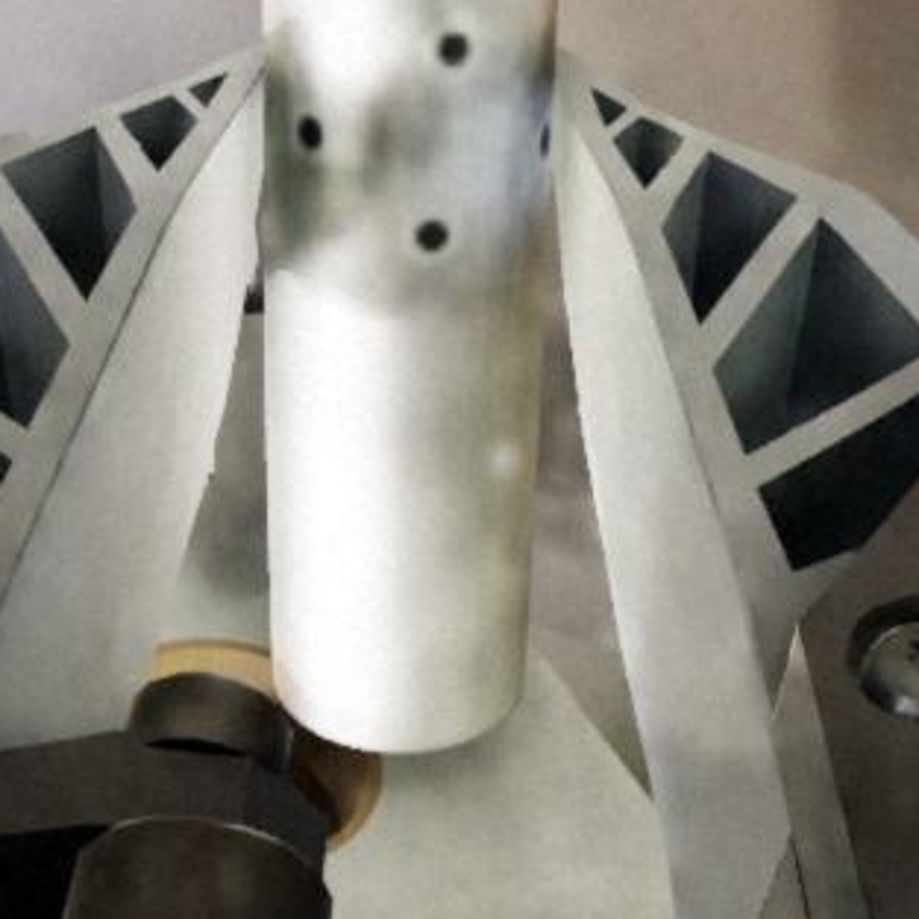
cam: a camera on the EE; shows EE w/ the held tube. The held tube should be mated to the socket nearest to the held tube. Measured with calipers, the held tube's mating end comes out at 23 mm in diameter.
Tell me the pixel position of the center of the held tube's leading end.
[399, 677]

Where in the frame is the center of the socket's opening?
[228, 748]

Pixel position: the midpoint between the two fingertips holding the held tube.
[410, 133]

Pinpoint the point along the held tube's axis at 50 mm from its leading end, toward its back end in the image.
[406, 193]

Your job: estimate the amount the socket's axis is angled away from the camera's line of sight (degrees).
37°

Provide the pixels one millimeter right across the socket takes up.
11.3

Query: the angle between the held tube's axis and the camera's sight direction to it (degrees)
51°

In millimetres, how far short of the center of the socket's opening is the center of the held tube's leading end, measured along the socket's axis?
5.1 mm

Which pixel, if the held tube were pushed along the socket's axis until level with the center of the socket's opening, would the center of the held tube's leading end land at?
[387, 709]

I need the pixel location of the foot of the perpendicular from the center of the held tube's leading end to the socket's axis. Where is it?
[237, 717]

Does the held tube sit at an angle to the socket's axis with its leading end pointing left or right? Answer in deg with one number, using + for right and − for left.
13

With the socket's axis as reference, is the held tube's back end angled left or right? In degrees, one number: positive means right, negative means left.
-13

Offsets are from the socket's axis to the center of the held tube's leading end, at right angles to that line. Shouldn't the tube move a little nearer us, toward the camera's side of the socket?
Yes

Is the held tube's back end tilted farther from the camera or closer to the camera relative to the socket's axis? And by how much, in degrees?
farther, 9°

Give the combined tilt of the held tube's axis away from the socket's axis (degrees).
16°
